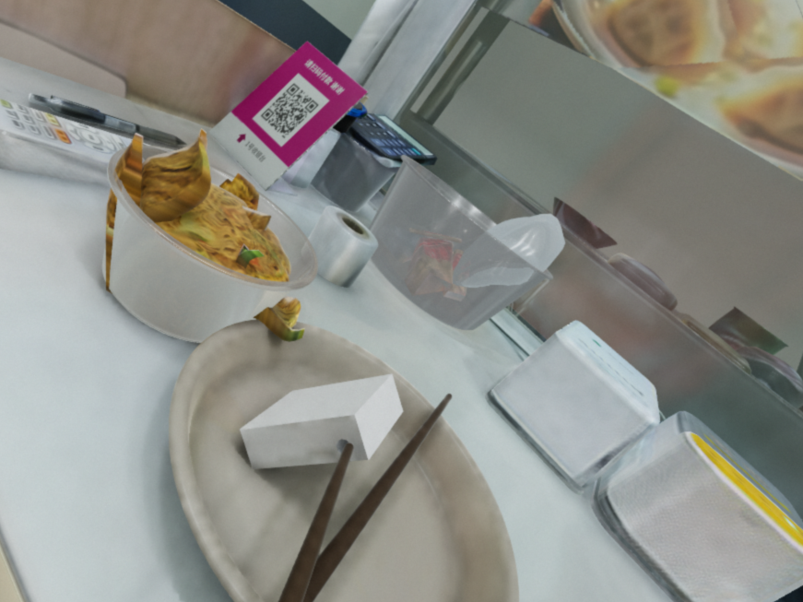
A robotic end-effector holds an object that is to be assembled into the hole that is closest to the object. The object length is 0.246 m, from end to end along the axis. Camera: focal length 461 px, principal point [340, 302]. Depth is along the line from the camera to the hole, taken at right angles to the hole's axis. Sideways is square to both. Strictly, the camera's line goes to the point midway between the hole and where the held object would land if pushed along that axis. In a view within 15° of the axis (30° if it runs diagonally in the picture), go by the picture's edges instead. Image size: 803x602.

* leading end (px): [349, 445]
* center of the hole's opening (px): [343, 446]
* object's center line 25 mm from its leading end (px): [336, 480]
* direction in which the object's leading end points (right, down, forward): [0.21, -0.20, 0.96]
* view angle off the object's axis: 31°
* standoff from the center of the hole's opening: 1.6 mm
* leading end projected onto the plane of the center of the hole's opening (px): [351, 443]

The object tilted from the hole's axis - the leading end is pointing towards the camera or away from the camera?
away

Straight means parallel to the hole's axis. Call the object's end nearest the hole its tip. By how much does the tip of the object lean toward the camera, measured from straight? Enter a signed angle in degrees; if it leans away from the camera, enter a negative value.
-7°

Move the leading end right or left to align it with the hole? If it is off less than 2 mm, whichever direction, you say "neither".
neither

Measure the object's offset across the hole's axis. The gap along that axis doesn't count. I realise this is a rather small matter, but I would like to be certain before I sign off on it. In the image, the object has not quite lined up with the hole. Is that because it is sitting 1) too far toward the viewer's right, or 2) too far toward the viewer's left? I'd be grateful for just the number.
1

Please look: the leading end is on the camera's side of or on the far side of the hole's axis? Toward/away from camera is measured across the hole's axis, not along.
camera's side

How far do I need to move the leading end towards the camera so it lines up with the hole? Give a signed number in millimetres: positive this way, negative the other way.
-3.8
